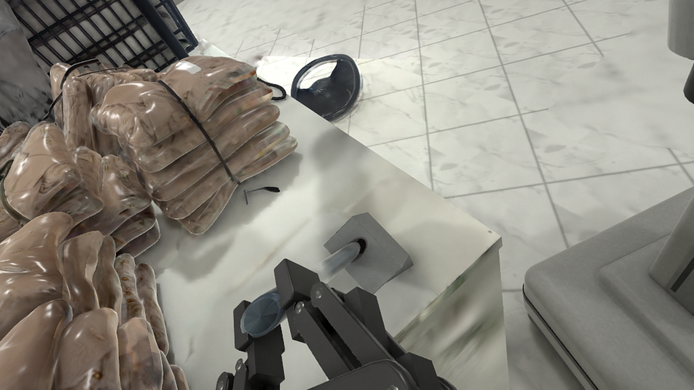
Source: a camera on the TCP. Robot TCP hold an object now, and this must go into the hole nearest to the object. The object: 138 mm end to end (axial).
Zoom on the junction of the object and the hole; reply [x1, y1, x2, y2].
[290, 200, 390, 300]
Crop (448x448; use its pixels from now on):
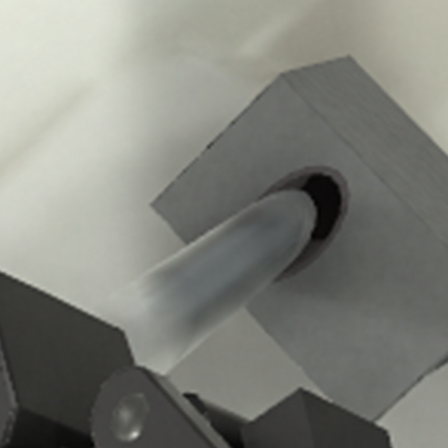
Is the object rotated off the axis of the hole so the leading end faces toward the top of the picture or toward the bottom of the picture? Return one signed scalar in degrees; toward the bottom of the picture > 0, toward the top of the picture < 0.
-1
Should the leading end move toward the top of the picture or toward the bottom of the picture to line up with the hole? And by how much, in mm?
Up, 1.6 mm
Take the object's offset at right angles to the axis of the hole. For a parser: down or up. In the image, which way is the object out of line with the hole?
down
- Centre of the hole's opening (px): (291, 224)
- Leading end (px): (269, 236)
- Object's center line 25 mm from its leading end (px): (229, 266)
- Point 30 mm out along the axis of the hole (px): (242, 255)
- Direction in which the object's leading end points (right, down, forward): [0.25, -0.02, 0.97]
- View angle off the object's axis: 17°
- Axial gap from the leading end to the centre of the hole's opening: 3.3 mm
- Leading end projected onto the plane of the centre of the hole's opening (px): (274, 233)
